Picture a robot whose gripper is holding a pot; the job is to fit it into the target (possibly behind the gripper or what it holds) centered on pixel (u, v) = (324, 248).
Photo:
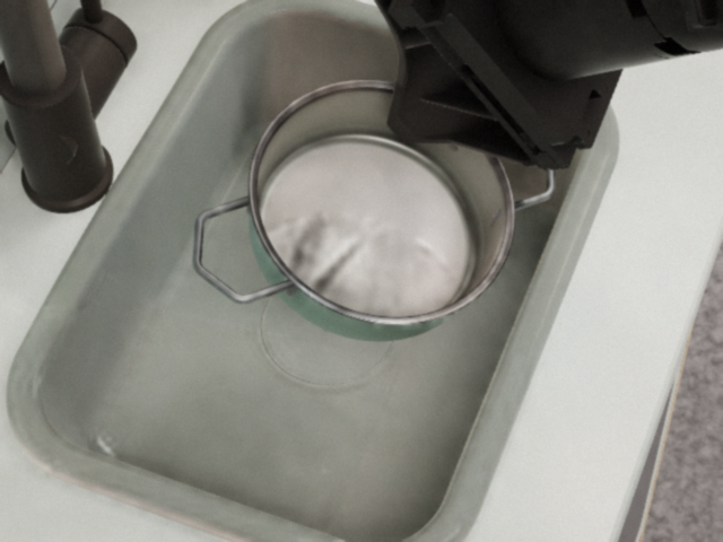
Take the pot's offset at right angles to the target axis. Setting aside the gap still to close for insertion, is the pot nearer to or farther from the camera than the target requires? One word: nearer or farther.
nearer
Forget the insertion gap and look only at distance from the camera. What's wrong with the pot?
Too close to the camera.
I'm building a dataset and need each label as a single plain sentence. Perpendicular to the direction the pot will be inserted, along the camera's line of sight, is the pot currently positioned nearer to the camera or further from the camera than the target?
It is positioned nearer to the camera.
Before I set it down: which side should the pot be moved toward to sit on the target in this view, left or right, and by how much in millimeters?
Left, 15.8 millimeters
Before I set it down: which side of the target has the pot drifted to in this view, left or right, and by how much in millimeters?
Right, 15.8 millimeters
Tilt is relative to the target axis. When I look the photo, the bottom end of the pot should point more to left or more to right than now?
right
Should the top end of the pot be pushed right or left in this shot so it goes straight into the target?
Left.
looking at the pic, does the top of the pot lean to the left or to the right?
right
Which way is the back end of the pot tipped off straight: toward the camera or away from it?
The back end is tipped toward the camera.
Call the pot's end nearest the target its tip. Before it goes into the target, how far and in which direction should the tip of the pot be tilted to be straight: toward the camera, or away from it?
8° toward the camera
